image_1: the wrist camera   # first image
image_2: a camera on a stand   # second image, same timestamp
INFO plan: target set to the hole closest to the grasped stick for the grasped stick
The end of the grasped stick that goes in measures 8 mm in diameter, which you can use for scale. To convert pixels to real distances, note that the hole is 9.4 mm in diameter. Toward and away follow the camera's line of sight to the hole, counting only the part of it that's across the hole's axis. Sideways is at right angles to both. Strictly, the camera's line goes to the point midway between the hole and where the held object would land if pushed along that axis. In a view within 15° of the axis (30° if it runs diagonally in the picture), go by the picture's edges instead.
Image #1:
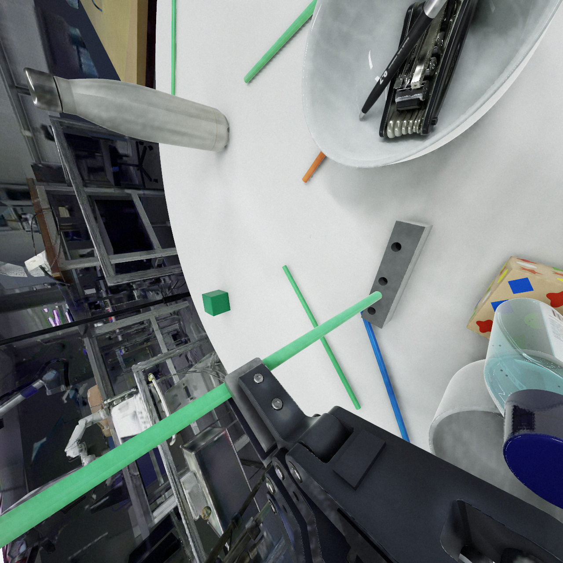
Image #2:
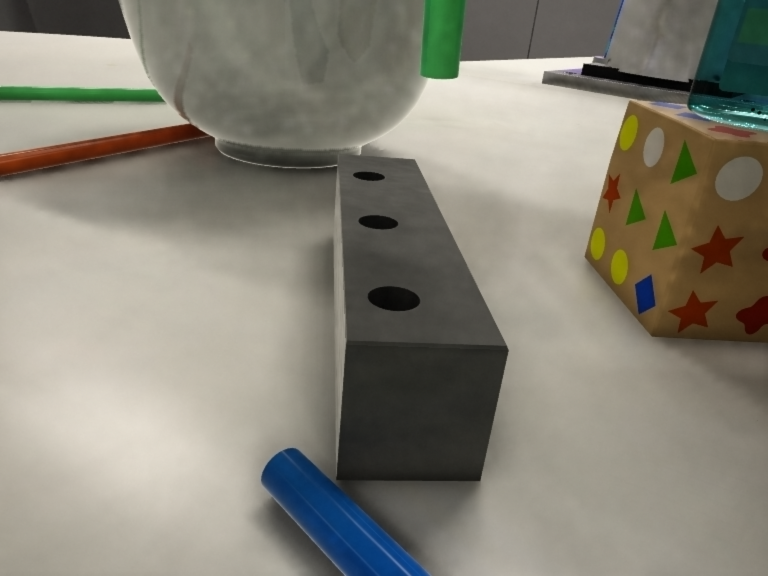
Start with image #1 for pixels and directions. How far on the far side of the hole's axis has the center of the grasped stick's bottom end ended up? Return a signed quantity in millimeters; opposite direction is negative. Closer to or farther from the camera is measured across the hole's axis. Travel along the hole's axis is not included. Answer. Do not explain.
-4

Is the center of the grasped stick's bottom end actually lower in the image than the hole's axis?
yes

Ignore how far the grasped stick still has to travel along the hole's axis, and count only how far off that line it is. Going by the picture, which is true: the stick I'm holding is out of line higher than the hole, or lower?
lower

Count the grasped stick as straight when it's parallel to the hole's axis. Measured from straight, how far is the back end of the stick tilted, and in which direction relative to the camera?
6.0°, away from the camera

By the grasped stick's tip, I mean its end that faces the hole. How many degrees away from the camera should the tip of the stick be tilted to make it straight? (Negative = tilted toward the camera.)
6.0°
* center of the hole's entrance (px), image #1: [382, 281]
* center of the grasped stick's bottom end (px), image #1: [377, 295]
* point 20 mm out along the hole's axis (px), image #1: [374, 285]
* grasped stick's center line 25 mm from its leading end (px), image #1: [363, 304]
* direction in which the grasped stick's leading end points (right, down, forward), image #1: [0.76, -0.28, 0.58]
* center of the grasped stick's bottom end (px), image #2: [439, 75]
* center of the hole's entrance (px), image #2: [378, 222]
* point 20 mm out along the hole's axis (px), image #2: [386, 136]
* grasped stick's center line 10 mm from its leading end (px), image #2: [443, 23]
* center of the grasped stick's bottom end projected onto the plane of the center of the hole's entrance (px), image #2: [420, 227]
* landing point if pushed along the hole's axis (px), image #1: [391, 286]

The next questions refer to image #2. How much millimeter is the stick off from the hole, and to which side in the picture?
10 mm to the right

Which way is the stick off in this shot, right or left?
It's off to the right.
